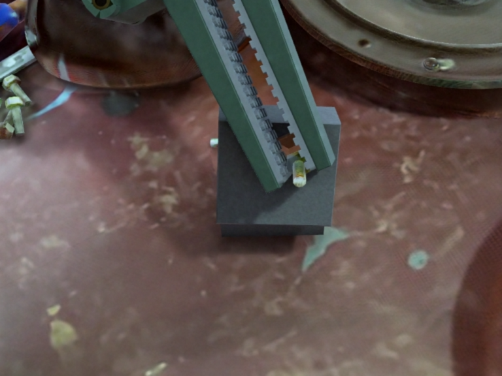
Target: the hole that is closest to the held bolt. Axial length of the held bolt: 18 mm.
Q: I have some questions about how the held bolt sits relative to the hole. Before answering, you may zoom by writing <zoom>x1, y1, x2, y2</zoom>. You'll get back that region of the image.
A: <zoom>250, 110, 350, 210</zoom>
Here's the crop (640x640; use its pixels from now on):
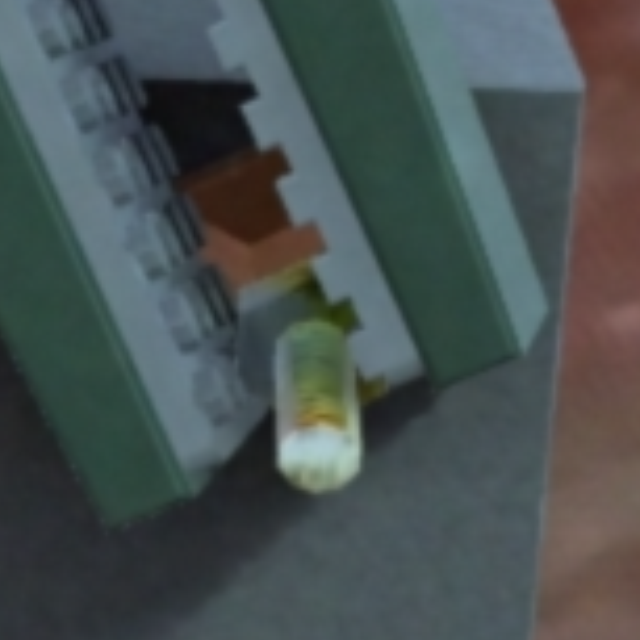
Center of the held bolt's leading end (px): (311, 328)
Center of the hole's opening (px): (268, 232)
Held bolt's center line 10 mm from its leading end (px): (324, 398)
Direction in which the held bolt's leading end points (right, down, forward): [-0.01, -0.39, 0.92]
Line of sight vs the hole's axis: 22°

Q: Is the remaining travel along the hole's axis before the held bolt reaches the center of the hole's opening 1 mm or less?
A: No
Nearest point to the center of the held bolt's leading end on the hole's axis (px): (284, 313)
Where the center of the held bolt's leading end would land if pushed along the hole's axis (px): (293, 246)

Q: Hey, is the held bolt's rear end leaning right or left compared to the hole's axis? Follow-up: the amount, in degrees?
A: 1° left

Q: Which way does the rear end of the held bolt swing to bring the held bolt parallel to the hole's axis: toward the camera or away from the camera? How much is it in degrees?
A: 2° away

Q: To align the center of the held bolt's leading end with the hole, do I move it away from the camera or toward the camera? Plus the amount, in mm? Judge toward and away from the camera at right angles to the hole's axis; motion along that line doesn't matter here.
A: 1.1 mm toward

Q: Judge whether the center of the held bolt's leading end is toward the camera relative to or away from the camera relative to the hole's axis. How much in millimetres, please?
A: 1.1 mm away

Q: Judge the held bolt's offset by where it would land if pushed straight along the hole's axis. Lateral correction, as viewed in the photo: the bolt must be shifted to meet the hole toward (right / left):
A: Left

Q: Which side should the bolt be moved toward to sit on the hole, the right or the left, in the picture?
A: left
